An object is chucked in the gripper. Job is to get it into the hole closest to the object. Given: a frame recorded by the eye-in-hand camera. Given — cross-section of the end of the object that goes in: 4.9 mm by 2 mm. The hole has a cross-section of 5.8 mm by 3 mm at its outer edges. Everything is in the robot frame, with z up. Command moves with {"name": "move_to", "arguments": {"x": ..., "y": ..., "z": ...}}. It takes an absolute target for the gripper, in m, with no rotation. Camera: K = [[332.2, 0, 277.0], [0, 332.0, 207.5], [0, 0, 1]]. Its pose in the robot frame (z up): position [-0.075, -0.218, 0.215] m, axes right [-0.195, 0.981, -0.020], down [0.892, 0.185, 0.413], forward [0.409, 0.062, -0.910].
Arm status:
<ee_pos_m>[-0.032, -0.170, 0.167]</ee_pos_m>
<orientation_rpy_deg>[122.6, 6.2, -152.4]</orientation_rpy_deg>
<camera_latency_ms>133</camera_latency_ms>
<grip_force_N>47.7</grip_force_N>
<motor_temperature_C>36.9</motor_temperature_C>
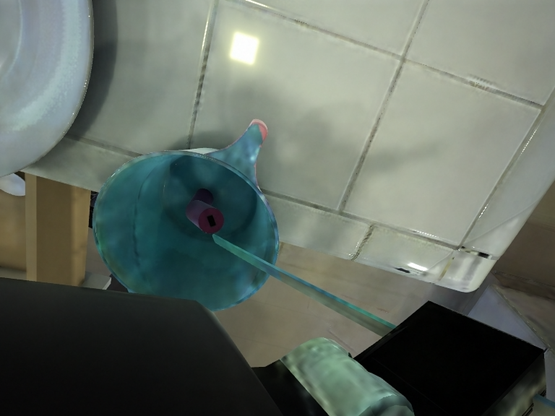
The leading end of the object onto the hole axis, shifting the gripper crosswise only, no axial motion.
{"name": "move_to", "arguments": {"x": -0.039, "y": -0.171, "z": 0.165}}
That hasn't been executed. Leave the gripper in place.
{"name": "move_to", "arguments": {"x": -0.032, "y": -0.170, "z": 0.167}}
